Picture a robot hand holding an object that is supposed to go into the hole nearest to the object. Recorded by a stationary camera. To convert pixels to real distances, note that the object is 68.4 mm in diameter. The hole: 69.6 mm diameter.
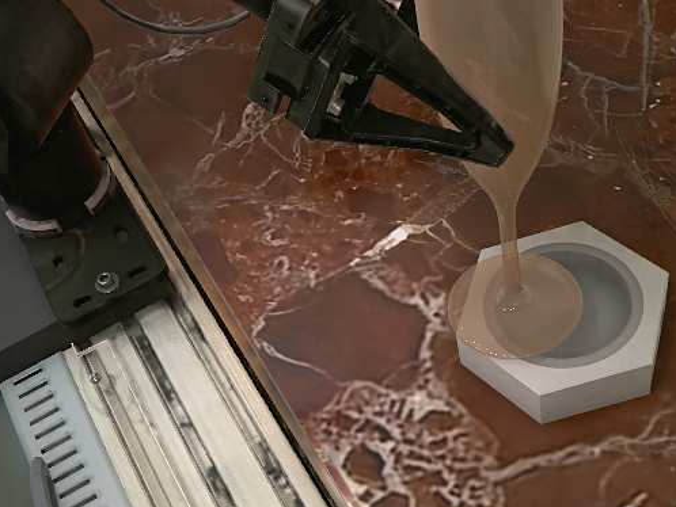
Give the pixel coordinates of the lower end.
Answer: [514, 305]

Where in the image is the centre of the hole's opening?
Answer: [561, 302]

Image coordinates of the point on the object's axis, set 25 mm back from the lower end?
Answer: [511, 274]

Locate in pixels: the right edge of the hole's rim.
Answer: [631, 298]

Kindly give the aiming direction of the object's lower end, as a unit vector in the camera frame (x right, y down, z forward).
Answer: [0.19, 0.60, 0.78]

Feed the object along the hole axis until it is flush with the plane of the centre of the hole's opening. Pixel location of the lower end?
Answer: [515, 312]

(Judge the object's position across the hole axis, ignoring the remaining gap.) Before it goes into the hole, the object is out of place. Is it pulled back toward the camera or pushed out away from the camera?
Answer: Pulled back

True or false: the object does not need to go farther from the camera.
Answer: False

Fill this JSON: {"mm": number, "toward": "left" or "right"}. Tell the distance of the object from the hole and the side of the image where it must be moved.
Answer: {"mm": 24.1, "toward": "right"}

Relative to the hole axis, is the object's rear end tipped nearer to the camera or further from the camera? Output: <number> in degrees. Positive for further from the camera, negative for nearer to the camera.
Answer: 1.4

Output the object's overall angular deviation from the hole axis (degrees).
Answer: 1.4
